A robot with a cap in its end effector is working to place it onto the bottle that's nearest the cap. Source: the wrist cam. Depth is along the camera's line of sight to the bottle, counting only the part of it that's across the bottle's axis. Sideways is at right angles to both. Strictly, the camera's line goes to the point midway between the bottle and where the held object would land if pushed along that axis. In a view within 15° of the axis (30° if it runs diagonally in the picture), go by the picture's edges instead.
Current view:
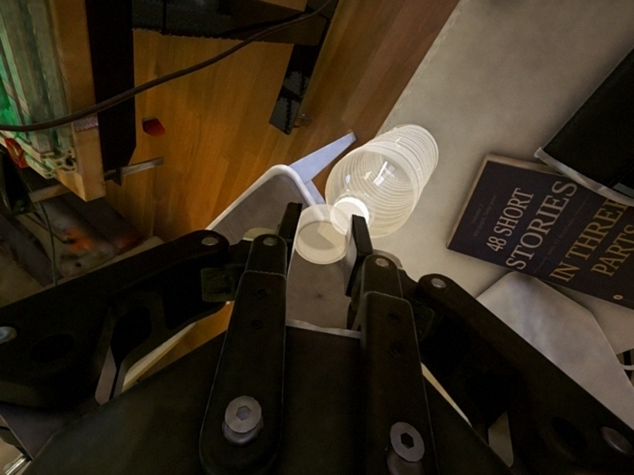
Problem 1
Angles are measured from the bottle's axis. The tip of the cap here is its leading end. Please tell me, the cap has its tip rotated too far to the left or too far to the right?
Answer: Too far to the left.
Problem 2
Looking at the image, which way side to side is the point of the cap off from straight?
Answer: Left
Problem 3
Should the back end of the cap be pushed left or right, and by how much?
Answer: Left, 21.4°
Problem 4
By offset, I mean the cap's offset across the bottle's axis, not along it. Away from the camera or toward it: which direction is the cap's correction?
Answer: Away from the camera.
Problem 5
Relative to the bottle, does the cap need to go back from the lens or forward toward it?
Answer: Back from the lens, 4 mm.
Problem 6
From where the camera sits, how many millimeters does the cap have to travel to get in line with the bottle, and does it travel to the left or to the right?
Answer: 6 mm, to the right
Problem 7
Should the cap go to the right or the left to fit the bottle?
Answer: It should go to the right.
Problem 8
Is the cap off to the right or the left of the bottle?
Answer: It's off to the left.
